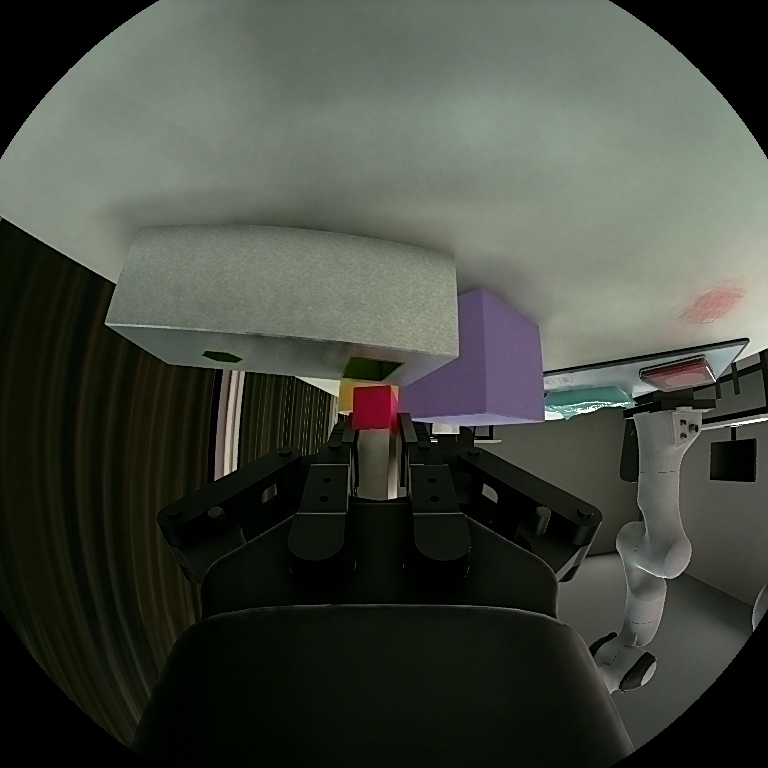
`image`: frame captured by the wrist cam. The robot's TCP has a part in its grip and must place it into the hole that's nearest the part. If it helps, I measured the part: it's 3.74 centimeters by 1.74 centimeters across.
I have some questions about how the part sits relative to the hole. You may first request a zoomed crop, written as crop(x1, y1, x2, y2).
crop(320, 270, 510, 460)
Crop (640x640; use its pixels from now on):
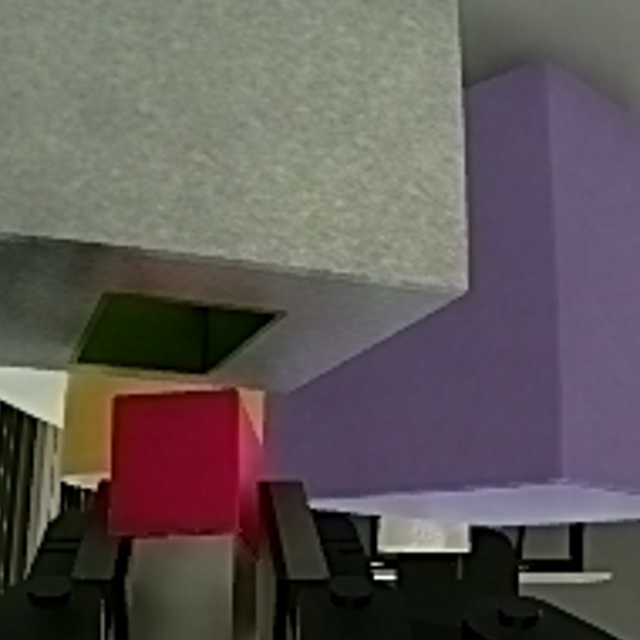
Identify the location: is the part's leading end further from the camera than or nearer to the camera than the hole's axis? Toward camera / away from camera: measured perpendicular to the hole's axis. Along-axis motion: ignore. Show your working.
Leading end at (197, 430), hole at (164, 341)
Gap along the axis ≈ 11.0 mm
Pushed straight in, it lands at (201, 359)
Its miss has a component of 16.3 px further from the camera
Scale that way ≈ 1.5 px/mm
Offset = 16.3 / 1.5 = 10.9 mm
Final answer: further
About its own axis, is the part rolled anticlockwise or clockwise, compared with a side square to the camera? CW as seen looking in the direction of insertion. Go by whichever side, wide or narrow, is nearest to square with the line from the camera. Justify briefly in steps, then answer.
Across its leading end, its midline runs from (141, 433) to (255, 427)
Square to the camera, that would run from (140, 430) to (255, 430)
So it's rolled about 10° anticlockwise
Final answer: anticlockwise
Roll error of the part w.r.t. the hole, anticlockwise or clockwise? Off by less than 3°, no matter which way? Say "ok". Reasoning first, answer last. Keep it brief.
Across its leading end, its midline runs from (141, 433) to (255, 427)
Matched to the hole, that would run from (141, 427) to (253, 434)
So it's rolled about 23° anticlockwise
Final answer: anticlockwise
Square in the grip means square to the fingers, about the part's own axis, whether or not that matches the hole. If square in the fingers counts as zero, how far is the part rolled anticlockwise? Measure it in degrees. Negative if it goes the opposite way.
10
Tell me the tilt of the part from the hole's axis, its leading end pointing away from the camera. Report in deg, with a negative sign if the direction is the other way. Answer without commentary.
9
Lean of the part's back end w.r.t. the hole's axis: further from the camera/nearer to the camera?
nearer
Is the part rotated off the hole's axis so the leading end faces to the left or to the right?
left
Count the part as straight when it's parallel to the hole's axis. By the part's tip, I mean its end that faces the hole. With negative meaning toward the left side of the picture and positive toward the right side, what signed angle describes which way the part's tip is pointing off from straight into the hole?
-3°
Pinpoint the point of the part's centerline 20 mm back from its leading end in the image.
(198, 561)
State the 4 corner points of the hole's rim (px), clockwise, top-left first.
(110, 296), (278, 314), (204, 374), (75, 362)
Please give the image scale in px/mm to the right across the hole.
7.0
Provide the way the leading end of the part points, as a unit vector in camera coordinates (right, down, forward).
[-0.01, -0.94, 0.33]
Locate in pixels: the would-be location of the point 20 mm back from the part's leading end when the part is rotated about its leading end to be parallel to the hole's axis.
(190, 563)
